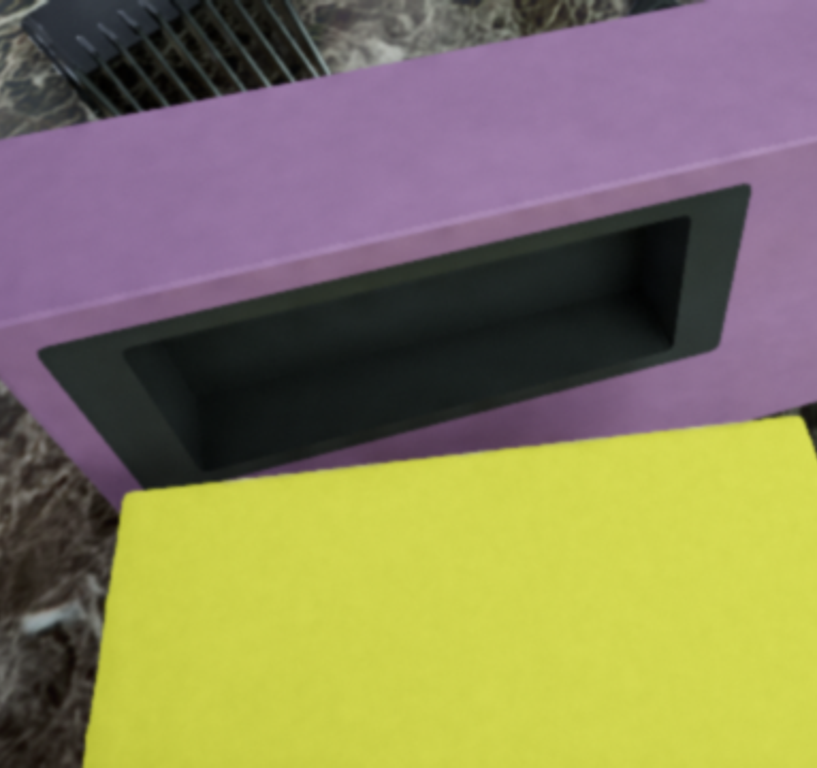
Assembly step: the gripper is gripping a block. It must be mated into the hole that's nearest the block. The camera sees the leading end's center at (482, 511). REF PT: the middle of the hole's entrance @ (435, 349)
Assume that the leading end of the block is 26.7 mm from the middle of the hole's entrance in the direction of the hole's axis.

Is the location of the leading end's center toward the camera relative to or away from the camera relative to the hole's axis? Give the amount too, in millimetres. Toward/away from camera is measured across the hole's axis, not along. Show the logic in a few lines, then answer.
Leading end at (482, 511), hole at (435, 349)
Gap along the axis ≈ 26.7 mm
Pushed straight in, it lands at (430, 335)
Its miss has a component of 15.3 px toward the camera
Scale that way ≈ 4.86 px/mm
Offset = 15.3 / 4.86 = 3.1 mm
=> toward, 3.1 mm
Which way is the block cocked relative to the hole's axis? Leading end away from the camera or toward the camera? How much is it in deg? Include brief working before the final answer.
If it were straight, the block would be seen about 62° from end-on
It's seen about 61° from end-on
Its rear end leans 62 - 61 = 1° toward the camera, so its leading end points away from the camera
=> away, 1 deg
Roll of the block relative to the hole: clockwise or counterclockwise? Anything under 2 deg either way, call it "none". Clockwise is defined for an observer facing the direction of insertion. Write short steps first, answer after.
Across its leading end, its midline runs from (163, 550) to (775, 475)
Matched to the hole, that would run from (169, 558) to (778, 467)
So it's rolled about 3° clockwise
=> clockwise
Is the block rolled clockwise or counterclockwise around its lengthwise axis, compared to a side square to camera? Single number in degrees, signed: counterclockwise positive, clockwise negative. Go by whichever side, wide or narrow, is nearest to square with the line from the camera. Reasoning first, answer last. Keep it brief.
Across its leading end, its midline runs from (163, 550) to (775, 475)
Square to the camera, that would run from (165, 553) to (777, 472)
So it's rolled about 1° clockwise
=> -1
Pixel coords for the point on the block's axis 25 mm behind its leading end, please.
(509, 740)
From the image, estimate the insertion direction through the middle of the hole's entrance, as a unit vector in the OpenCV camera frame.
[-0.30, -0.77, 0.56]
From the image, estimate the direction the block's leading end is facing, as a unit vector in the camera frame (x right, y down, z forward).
[-0.16, -0.79, 0.59]
